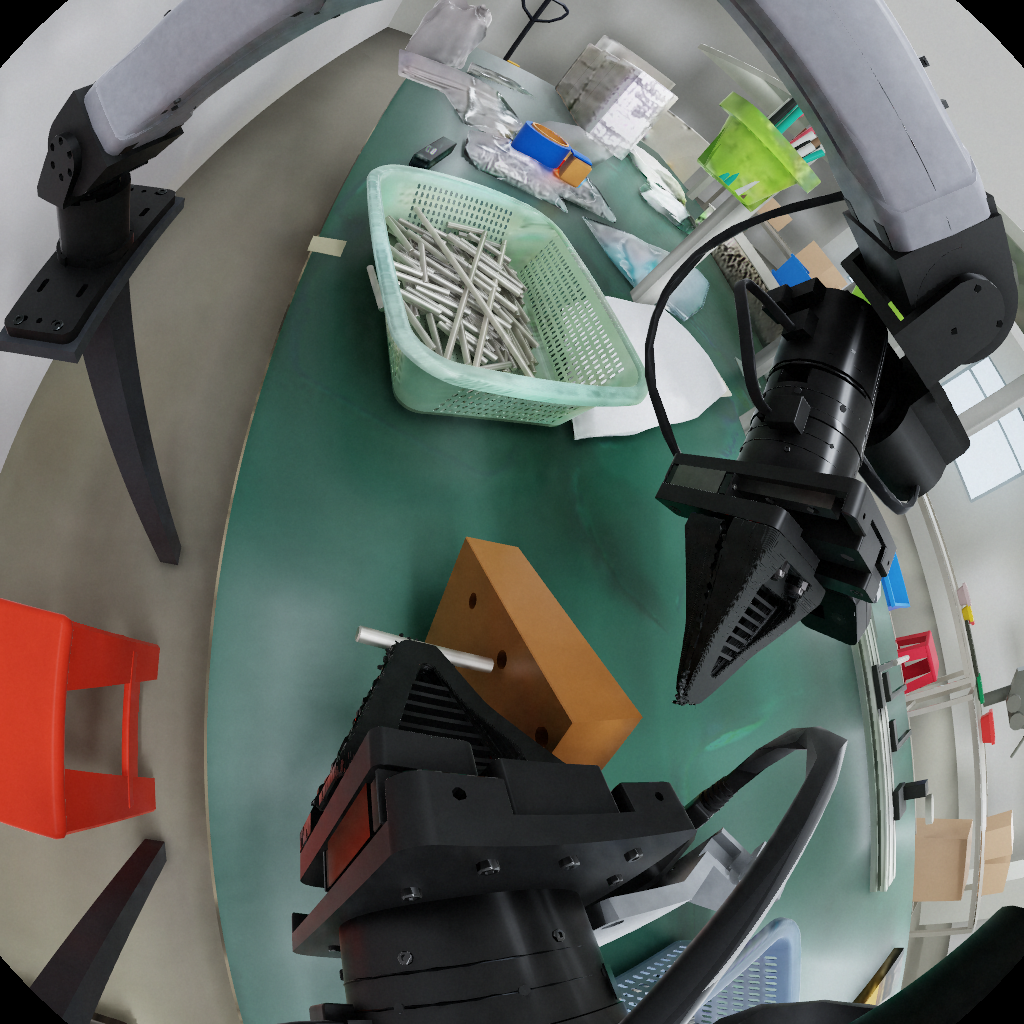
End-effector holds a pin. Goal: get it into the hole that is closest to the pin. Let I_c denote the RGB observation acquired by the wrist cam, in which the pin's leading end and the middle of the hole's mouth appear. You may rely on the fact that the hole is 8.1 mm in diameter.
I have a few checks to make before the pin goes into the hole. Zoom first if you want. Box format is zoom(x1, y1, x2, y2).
zoom(440, 620, 540, 720)
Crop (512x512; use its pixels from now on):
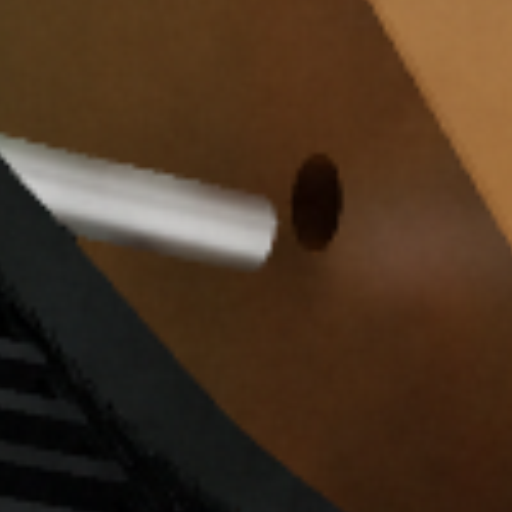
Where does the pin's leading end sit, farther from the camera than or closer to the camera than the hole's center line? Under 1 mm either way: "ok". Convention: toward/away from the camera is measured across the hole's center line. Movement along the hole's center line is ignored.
farther
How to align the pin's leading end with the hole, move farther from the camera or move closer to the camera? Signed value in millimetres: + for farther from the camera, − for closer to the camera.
-1.9
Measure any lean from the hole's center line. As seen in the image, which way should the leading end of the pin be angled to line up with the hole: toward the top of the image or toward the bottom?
top
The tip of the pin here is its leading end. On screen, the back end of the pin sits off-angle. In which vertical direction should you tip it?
Down
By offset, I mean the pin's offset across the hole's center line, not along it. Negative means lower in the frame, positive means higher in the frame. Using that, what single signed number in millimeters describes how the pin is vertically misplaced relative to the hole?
-2.8 mm
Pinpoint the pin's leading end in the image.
(260, 235)
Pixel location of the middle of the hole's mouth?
(315, 203)
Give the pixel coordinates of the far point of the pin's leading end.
(242, 233)
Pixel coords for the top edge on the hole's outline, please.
(318, 152)
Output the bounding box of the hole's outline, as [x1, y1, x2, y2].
[291, 153, 341, 253]
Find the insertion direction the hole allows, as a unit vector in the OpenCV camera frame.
[0.86, 0.21, 0.47]
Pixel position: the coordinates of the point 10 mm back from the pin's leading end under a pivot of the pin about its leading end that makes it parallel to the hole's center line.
(144, 227)
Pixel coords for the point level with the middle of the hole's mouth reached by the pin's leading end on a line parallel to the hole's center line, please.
(302, 237)
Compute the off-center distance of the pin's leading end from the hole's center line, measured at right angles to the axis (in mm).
3.4
